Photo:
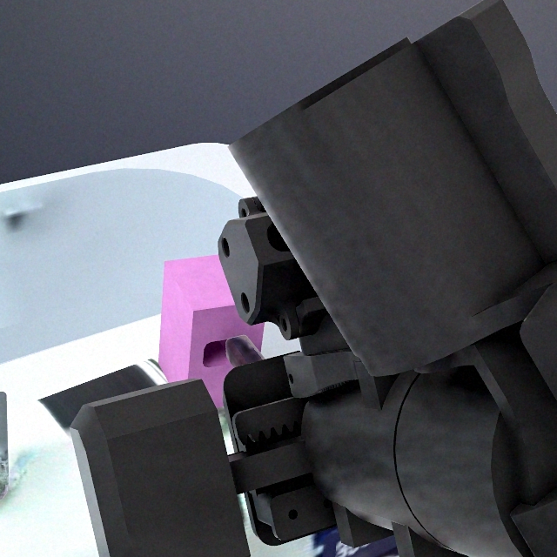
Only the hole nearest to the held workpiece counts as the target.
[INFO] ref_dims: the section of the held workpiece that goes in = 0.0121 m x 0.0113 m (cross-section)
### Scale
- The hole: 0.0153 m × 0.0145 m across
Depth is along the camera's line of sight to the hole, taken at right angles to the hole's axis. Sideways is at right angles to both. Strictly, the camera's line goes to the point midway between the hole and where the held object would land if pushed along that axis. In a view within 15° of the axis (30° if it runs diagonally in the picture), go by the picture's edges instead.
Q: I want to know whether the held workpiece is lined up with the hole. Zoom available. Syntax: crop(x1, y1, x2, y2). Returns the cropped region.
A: crop(170, 260, 280, 370)
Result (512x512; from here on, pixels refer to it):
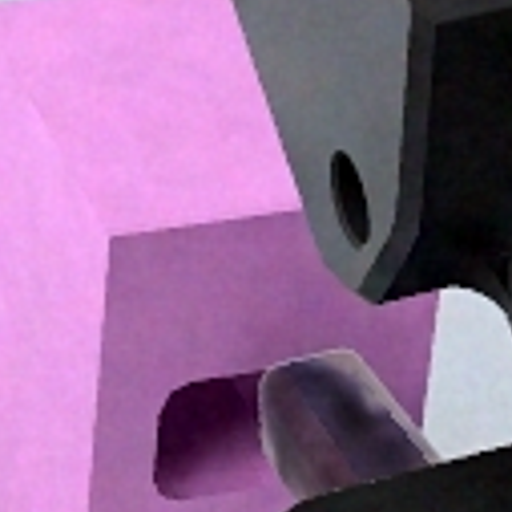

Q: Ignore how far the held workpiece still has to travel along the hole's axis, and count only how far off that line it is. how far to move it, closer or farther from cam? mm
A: farther, 5.7 mm

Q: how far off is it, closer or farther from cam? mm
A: closer, 5.7 mm

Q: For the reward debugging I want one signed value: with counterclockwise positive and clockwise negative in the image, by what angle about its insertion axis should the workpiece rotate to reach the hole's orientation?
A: -6°

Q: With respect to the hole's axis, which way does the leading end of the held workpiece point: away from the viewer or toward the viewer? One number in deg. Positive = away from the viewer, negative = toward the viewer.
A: 6

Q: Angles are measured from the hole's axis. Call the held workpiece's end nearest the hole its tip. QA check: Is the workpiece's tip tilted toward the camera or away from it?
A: The tip is tilted 6° away from the camera.

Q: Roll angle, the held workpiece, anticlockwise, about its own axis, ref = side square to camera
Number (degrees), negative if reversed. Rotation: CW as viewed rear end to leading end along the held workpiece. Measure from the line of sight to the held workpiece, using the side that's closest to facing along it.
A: -27
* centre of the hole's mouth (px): x=229, y=434
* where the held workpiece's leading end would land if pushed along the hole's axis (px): x=279, y=353
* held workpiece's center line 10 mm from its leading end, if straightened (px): x=342, y=458
